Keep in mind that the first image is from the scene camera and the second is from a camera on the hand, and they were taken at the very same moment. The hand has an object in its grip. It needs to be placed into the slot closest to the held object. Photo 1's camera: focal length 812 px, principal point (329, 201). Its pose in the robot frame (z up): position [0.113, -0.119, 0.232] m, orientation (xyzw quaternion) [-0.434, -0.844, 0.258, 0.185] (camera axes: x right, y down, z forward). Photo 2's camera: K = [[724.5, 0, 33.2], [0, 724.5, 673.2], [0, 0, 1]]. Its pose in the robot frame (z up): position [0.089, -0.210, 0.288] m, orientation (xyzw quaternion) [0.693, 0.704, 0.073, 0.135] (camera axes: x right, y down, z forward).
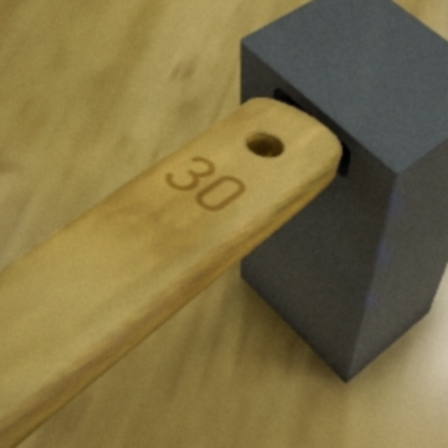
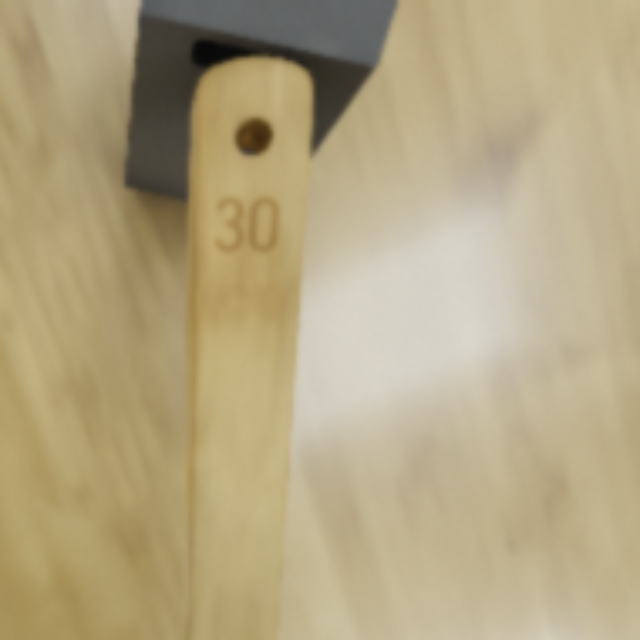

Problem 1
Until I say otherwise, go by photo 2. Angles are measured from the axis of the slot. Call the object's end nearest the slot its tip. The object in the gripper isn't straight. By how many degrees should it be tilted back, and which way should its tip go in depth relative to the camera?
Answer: 12°, tip toward the camera

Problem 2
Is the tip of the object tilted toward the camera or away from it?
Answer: away

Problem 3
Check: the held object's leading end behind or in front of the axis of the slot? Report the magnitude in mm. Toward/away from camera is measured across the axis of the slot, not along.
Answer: In front, 3.7 mm

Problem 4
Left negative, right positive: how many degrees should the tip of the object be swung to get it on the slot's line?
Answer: 13°

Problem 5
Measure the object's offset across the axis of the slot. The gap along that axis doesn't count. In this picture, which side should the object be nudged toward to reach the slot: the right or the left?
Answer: It should be nudged toward the left.

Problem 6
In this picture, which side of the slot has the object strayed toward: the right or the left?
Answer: It has strayed toward the right.

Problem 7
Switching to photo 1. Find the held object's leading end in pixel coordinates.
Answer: (306, 128)

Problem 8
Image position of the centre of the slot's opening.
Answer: (310, 132)

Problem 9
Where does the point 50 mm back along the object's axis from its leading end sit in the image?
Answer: (152, 247)

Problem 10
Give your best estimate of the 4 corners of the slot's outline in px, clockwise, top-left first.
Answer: (274, 83), (351, 149), (346, 180), (272, 115)

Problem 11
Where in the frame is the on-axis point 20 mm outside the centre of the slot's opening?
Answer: (241, 176)

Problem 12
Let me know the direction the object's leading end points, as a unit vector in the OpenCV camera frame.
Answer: [0.53, -0.49, 0.70]

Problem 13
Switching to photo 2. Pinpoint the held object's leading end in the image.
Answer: (252, 68)

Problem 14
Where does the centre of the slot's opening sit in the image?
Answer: (248, 63)

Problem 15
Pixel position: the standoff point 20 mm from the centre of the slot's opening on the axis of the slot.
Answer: (220, 167)

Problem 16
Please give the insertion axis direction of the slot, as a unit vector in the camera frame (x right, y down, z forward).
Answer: [0.22, -0.93, -0.30]

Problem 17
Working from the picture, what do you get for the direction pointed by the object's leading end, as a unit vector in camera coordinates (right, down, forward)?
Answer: [0.03, -1.00, -0.08]

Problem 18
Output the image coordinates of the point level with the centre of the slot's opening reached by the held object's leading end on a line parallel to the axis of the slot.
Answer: (255, 55)

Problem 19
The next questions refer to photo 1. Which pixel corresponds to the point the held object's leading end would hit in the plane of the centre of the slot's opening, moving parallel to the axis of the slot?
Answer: (314, 123)
